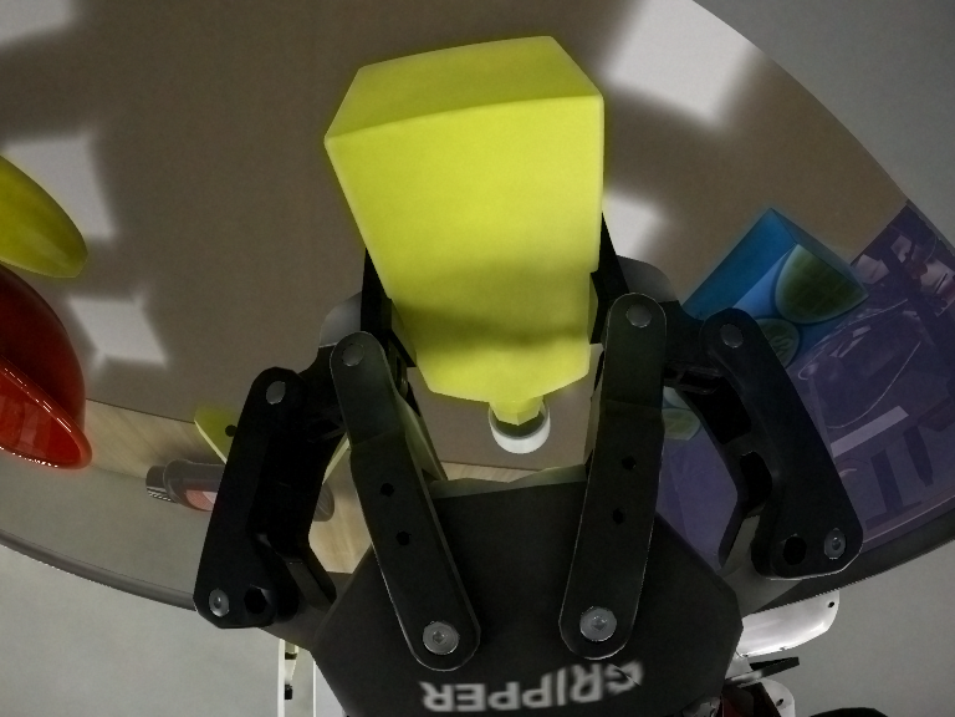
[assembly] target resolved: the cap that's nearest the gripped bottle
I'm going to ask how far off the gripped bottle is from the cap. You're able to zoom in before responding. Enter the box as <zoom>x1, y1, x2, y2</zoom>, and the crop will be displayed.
<zoom>400, 280, 600, 480</zoom>
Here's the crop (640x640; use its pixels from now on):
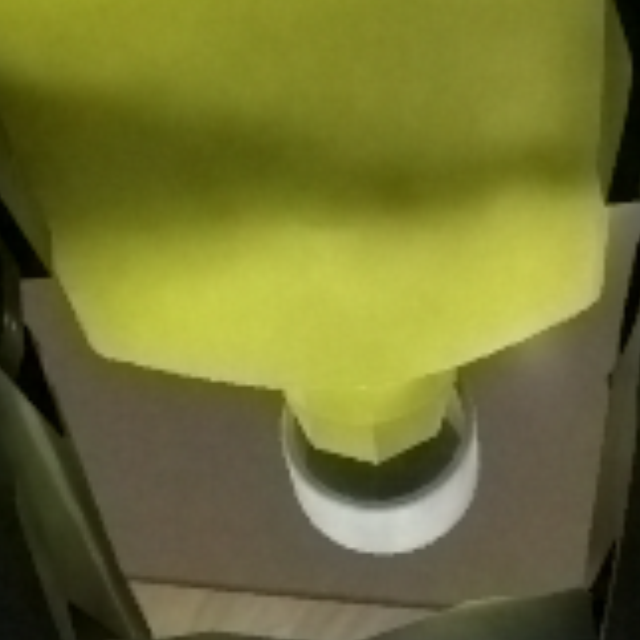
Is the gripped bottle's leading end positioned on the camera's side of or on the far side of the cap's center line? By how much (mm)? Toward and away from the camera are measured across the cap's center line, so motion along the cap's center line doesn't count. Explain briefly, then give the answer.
Leading end at (370,387), cap at (378,423)
Gap along the axis ≈ 12.8 mm
Pushed straight in, it lands at (379,434)
Its miss has a component of 10.7 px towards the camera
Scale that way ≈ 6.5 px/mm
Offset = 10.7 / 6.5 = 1.6 mm
Answer: 1.6 mm to the camera's side
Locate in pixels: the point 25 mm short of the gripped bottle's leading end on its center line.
(353,278)
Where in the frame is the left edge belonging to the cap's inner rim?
(293,439)
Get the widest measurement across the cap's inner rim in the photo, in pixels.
171
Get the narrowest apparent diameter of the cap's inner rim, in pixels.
147
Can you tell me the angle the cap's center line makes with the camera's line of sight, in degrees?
29
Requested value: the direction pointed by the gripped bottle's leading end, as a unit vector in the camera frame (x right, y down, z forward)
[0.15, 0.57, 0.81]
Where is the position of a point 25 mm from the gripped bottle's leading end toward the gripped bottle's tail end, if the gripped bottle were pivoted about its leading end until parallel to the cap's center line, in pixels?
(349,278)
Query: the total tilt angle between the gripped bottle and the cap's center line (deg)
1
